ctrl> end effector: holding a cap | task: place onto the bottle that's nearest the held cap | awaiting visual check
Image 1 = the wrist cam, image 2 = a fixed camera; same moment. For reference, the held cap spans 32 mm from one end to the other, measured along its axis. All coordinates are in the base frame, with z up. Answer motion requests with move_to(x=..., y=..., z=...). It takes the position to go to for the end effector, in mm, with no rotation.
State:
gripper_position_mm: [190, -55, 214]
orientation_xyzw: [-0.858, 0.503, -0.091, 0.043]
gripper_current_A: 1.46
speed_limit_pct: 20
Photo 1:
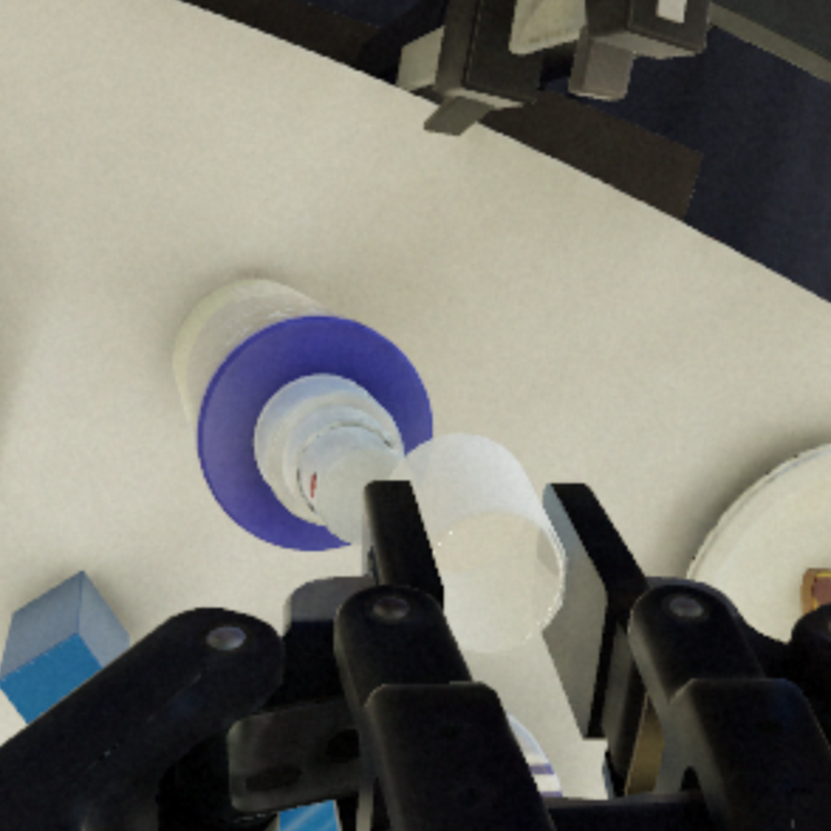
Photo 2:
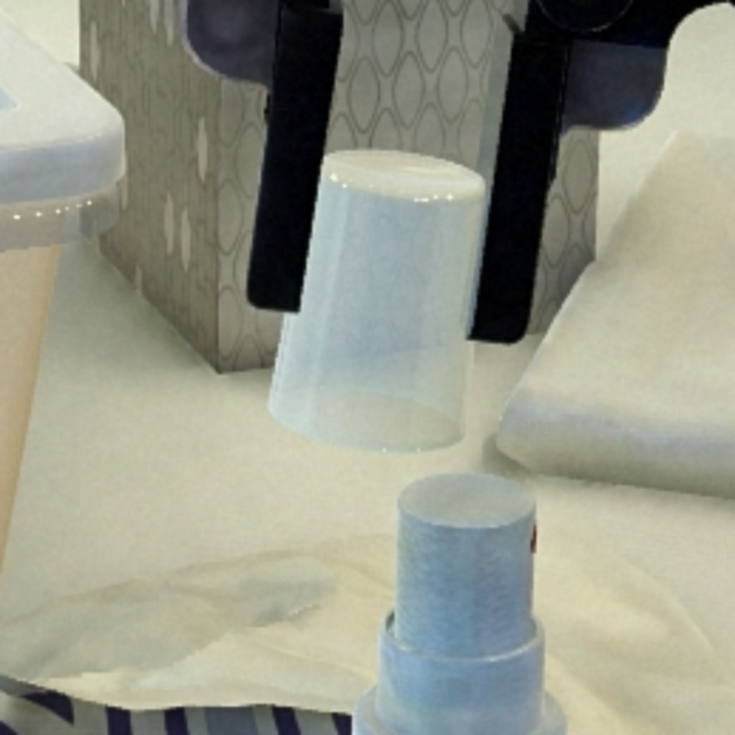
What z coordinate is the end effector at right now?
214
